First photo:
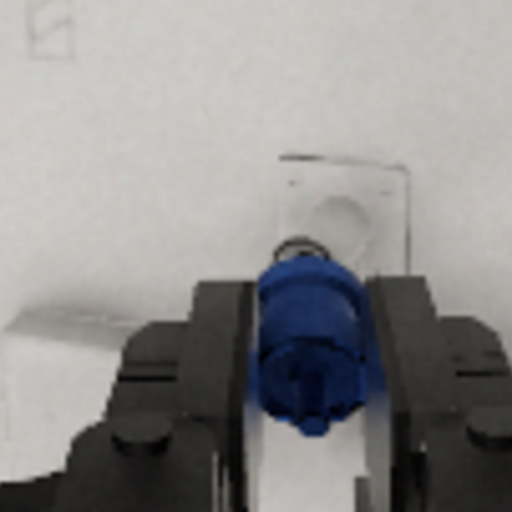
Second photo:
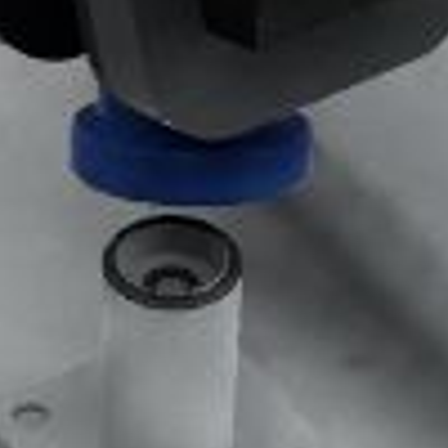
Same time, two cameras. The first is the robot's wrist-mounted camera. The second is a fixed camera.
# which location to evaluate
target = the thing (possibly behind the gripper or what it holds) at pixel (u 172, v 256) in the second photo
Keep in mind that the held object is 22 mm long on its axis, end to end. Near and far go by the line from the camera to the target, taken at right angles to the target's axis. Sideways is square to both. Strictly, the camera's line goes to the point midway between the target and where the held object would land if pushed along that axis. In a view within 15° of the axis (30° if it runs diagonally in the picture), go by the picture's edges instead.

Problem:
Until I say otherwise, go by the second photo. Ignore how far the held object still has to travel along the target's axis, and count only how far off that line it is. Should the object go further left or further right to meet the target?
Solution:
left
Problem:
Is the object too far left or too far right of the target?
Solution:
right
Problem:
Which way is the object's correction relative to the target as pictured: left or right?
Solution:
Left
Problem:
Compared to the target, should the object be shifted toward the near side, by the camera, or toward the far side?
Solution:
Toward the near side, 3.0 mm.
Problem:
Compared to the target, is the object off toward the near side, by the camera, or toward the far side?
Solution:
Toward the far side, 3.0 mm.
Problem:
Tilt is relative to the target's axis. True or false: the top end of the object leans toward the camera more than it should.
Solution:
False
